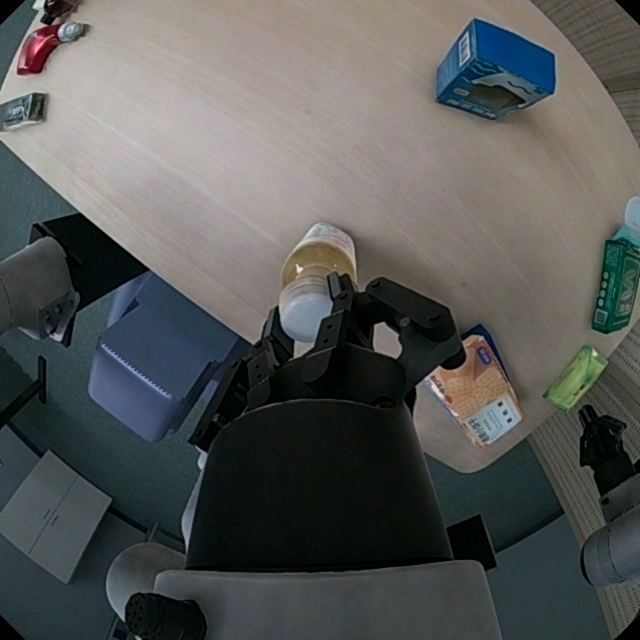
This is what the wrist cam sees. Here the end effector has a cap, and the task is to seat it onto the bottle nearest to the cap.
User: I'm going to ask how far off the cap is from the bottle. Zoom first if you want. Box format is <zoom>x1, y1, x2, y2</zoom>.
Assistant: <zoom>260, 250, 370, 360</zoom>
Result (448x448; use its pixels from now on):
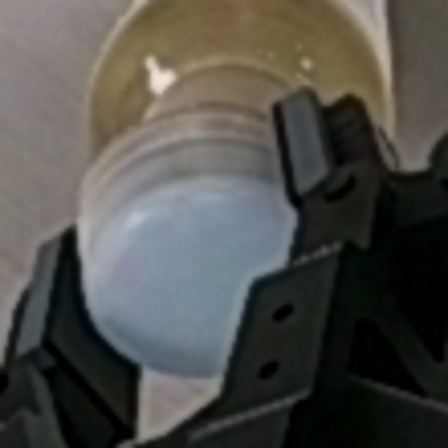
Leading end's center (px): [200, 211]
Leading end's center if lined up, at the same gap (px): [215, 215]
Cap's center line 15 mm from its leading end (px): [209, 268]
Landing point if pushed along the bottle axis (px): [204, 196]
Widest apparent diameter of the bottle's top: 206 px
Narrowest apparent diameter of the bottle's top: 190 px
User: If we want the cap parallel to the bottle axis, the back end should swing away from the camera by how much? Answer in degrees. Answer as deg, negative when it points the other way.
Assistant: -12
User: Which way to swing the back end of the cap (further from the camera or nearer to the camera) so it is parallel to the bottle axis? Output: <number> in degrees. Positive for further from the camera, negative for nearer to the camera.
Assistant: -12
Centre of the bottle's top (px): [219, 200]
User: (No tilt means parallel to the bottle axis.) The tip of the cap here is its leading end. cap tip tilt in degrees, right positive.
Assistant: -14
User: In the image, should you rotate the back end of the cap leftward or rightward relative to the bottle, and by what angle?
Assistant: Leftward, 14°
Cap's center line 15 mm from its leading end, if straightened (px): [190, 247]
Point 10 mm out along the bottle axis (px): [213, 222]
